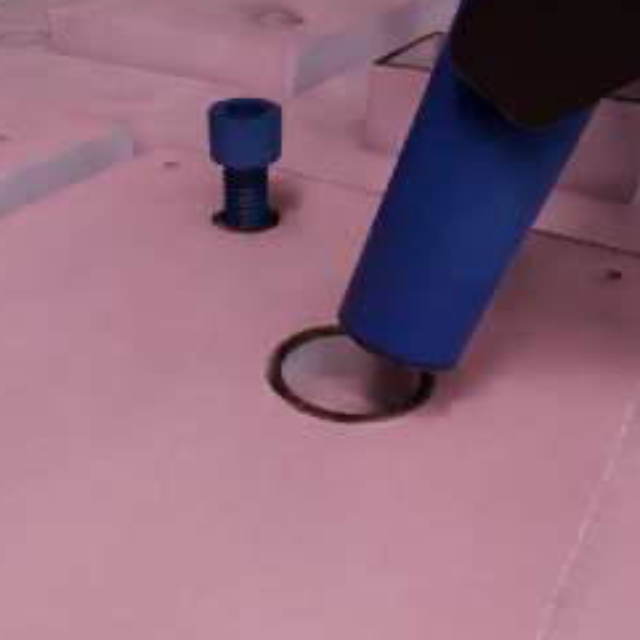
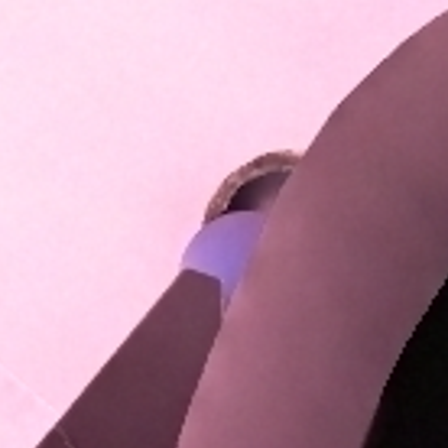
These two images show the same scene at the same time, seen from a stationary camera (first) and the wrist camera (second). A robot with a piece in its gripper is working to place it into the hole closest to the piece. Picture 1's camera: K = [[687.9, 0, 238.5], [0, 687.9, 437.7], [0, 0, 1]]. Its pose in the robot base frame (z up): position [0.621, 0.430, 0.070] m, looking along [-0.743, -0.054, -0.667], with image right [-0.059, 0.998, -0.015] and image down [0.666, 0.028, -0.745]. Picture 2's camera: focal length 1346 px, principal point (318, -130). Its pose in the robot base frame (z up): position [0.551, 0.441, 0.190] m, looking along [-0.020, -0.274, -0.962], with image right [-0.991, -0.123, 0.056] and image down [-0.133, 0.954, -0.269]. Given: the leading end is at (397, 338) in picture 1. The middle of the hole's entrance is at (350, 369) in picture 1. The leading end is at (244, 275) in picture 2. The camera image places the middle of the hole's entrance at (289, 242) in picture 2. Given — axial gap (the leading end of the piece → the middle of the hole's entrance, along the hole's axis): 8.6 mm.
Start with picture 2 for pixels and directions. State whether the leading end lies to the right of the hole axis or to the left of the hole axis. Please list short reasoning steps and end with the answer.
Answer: Leading end at (244, 275), hole at (289, 242)
Gap along the axis ≈ 8.6 mm
Pushed straight in, it lands at (244, 274)
Its miss has a component of 45.2 px left
Scale that way ≈ 8.01 px/mm
Offset = 45.2 / 8.01 = 5.6 mm
So: Left
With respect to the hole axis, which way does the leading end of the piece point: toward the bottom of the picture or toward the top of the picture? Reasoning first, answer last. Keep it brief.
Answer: Leading end at (244, 275)
10 mm back along its center line: (251, 304)
If it were straight, that would be at (244, 277)
The difference has a component of 27.2 px toward the bottom of the picture
At about 9.43 px/mm, that's 27.2 / 9.43 = 2.9 mm
Its tail end leans asin(2.9 / 10) = 17° that way, so its leading end points toward the top of the picture
So: Up
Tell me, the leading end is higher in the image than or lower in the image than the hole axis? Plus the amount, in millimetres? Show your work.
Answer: Leading end at (244, 275), hole at (289, 242)
Gap along the axis ≈ 8.6 mm
Pushed straight in, it lands at (244, 274)
Its miss has a component of 31.6 px toward the bottom of the picture
Scale that way ≈ 8.33 px/mm
Offset = 31.6 / 8.33 = 3.8 mm
So: Lower, 3.8 mm
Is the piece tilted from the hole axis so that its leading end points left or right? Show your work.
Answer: Leading end at (244, 275)
10 mm back along its center line: (251, 304)
If it were straight, that would be at (244, 277)
The difference has a component of 6.9 px right
At about 9.02 px/mm, that's 6.9 / 9.02 = 0.8 mm
Its tail end leans asin(0.8 / 10) = 5° that way, so its leading end points left
So: Left
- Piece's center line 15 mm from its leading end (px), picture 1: (453, 218)
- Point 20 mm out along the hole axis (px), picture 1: (366, 228)
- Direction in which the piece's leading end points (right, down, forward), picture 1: [-0.27, 0.78, 0.57]
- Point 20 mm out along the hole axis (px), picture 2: (296, 242)
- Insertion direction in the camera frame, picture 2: [-0.06, 0.27, 0.96]
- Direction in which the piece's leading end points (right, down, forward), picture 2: [-0.13, -0.02, 0.99]
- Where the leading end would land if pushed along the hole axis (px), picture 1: (388, 394)
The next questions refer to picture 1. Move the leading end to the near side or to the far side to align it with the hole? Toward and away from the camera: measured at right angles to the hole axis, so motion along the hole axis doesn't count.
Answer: Far side
